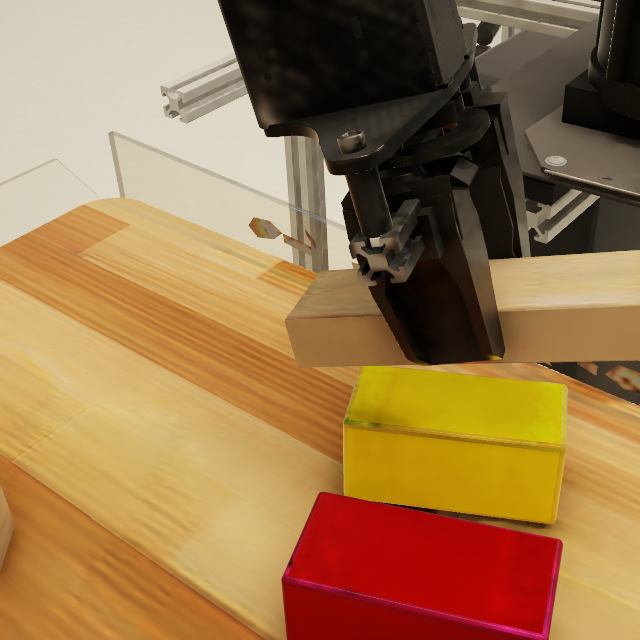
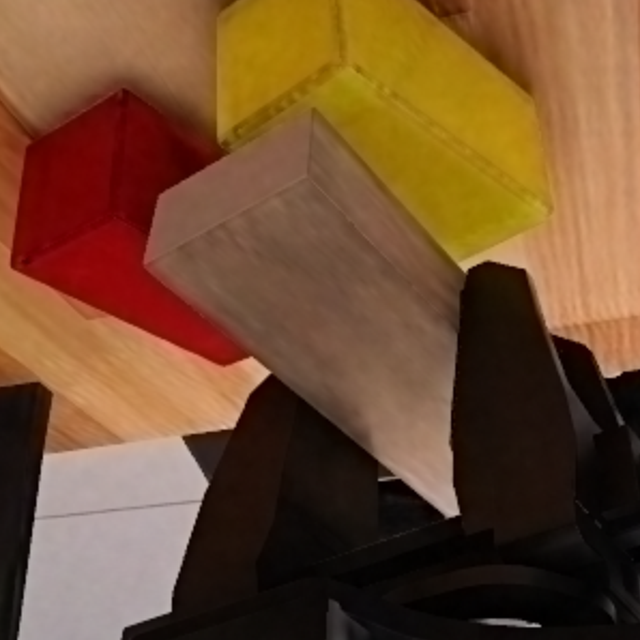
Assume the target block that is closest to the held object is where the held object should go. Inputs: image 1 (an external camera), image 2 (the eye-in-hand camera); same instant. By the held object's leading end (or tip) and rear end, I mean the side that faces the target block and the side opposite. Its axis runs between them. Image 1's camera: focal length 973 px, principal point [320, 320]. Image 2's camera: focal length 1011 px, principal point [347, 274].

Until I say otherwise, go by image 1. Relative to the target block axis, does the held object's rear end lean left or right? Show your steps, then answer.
Leading end at [472, 336]
10 mm back along its center line: [465, 302]
If it were straight, that would be at [474, 304]
The difference has a component of 8.3 px left
At about 3.98 px/mm, that's 8.3 / 3.98 = 2.1 mm
Its rear end leans asin(2.1 / 10) = 12° that way, so its leading end points right
Final answer: left
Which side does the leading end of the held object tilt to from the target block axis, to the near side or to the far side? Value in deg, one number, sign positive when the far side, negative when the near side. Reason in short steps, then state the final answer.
If it were straight, the held object would be seen about 53° from end-on
It's seen about 61° from end-on
Its rear end leans 61 - 53 = 8° to the far side, so its leading end points to the near side
Final answer: -8
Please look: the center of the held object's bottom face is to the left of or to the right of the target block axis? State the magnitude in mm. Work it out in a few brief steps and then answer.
Leading end at [472, 336], target block at [457, 401]
Gap along the axis ≈ 24.9 mm
Pushed straight on, it lands at [468, 408]
Its miss has a component of 11.2 px right
Scale that way ≈ 3.67 px/mm
Offset = 11.2 / 3.67 = 3.1 mm
Final answer: right, 3.1 mm
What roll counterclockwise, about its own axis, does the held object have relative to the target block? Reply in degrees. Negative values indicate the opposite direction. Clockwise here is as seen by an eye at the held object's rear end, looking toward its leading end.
-6
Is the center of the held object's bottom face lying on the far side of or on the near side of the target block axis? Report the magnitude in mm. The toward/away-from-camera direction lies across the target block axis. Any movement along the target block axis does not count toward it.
near side, 2.6 mm
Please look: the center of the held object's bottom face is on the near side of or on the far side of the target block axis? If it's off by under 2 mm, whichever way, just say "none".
near side
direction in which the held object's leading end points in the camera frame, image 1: [0.23, 0.87, 0.44]
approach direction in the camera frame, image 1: [0.05, 0.81, 0.58]
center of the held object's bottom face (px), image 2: [409, 325]
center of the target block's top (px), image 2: [397, 186]
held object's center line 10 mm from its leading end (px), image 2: [410, 373]
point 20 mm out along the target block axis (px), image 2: [406, 287]
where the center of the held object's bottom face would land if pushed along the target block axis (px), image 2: [399, 199]
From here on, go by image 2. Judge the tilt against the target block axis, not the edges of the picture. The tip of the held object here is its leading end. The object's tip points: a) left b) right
b
